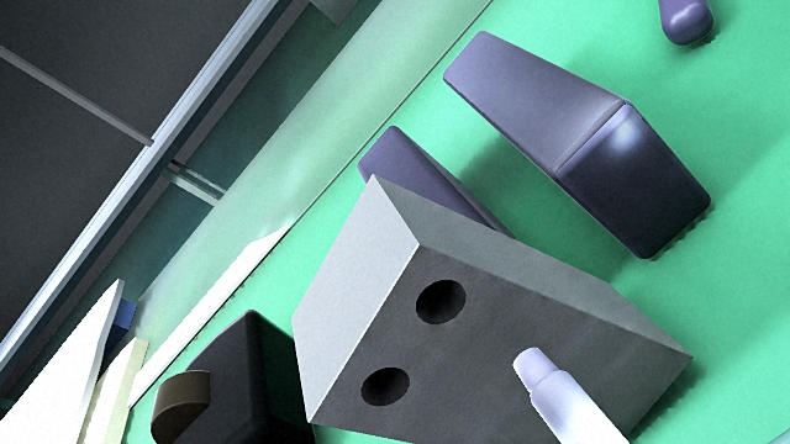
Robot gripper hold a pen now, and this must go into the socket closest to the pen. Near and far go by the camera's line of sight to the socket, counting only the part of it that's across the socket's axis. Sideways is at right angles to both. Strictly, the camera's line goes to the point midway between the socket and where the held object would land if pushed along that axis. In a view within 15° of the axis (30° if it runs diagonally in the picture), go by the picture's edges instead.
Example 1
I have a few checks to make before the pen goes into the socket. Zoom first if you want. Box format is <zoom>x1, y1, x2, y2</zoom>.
<zoom>280, 104, 620, 444</zoom>
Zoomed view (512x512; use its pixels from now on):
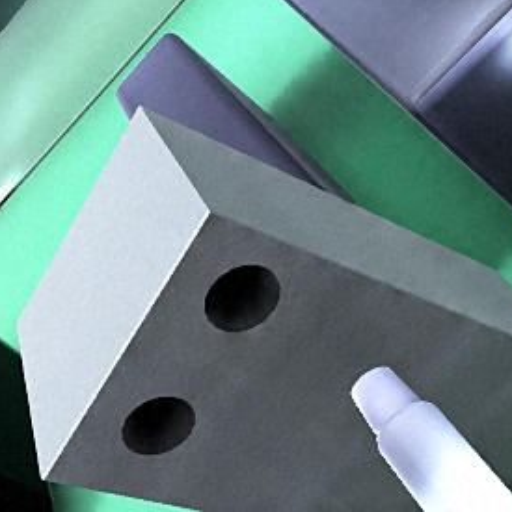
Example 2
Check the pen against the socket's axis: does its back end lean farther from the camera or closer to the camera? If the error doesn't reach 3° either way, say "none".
Farther
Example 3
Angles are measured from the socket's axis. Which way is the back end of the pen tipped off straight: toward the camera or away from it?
The back end is tipped away from the camera.
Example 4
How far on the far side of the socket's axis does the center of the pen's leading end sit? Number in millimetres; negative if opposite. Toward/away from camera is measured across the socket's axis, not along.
-4
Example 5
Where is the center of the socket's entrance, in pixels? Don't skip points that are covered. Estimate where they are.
[242, 299]
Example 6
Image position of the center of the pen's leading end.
[371, 384]
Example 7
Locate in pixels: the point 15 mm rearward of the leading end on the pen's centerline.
[457, 490]
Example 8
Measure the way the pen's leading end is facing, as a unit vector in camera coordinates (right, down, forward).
[-0.39, -0.52, 0.76]
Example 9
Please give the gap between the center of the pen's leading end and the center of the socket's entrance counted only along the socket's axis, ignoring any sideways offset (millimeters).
30 mm
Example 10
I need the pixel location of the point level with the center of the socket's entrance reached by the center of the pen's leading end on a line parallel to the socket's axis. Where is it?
[275, 253]
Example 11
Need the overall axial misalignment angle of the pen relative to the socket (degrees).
10°
